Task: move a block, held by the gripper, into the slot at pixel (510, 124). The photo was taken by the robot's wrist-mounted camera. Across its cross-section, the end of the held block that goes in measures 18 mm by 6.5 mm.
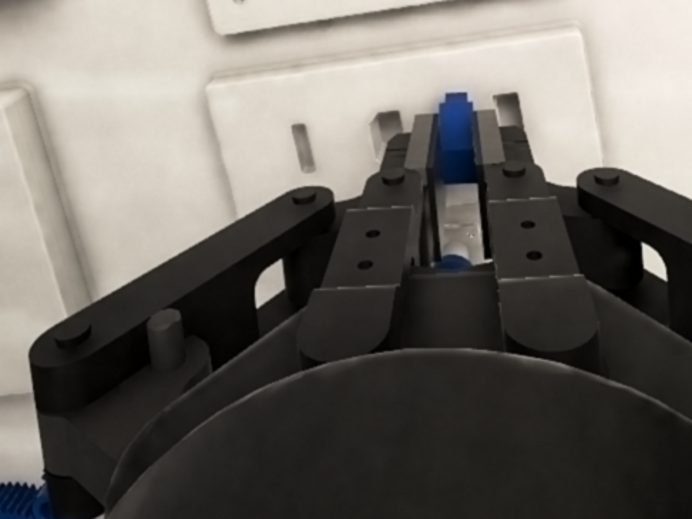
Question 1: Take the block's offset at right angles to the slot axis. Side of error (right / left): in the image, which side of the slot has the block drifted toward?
Left
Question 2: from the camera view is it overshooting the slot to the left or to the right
to the left
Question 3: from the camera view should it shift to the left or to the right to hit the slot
to the right
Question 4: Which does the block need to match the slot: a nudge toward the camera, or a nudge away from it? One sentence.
It needs a nudge away from the camera.
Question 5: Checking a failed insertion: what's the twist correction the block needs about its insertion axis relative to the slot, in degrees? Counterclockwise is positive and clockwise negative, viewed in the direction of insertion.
7°
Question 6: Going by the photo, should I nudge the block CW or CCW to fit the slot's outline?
Nudge it 7° CCW.
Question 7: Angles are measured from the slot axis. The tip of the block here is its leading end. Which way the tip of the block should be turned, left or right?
It should be turned to the right.
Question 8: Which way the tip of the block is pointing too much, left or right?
It points too much to the left.
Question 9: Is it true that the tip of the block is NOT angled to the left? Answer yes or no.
no
